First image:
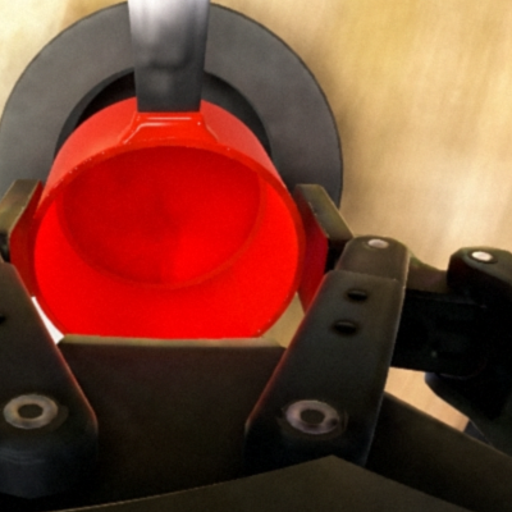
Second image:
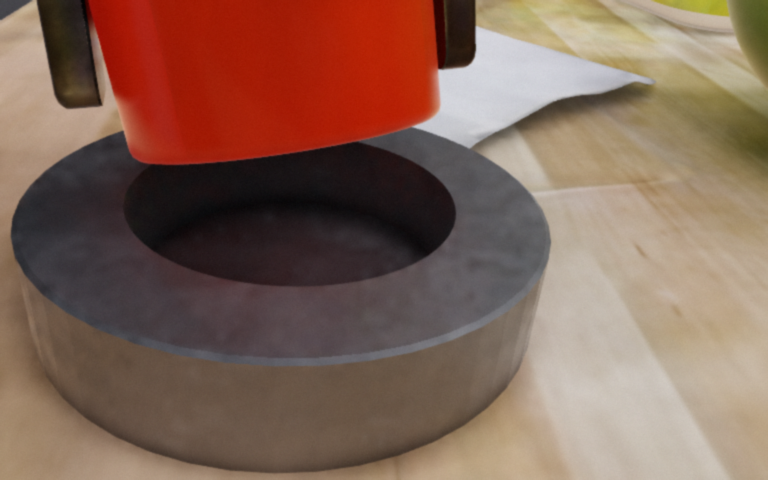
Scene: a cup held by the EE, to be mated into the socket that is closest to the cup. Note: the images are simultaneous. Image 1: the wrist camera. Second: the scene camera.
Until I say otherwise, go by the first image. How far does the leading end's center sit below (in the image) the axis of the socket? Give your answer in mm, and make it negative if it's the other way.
4.3

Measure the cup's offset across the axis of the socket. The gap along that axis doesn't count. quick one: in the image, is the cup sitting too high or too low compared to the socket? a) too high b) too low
b

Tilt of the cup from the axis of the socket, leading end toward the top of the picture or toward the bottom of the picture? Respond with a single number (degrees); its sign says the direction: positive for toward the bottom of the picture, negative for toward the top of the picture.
-18

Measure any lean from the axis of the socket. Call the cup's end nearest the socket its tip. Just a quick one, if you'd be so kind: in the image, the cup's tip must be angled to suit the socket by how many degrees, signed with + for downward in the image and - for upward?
+18°
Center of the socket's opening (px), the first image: (164, 177)
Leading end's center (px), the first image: (161, 200)
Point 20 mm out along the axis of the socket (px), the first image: (158, 189)
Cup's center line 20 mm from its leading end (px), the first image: (165, 240)
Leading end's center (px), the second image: (290, 134)
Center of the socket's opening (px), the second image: (295, 195)
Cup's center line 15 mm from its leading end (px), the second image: (276, 55)
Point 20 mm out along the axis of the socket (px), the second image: (297, 98)
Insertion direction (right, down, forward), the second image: [-0.08, 0.86, 0.50]
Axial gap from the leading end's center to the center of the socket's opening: 11.2 mm
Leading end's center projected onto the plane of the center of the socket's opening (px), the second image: (289, 185)
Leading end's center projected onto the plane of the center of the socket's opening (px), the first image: (164, 193)

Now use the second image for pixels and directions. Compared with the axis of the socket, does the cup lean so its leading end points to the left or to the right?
Right

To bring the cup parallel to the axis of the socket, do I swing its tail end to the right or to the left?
Right
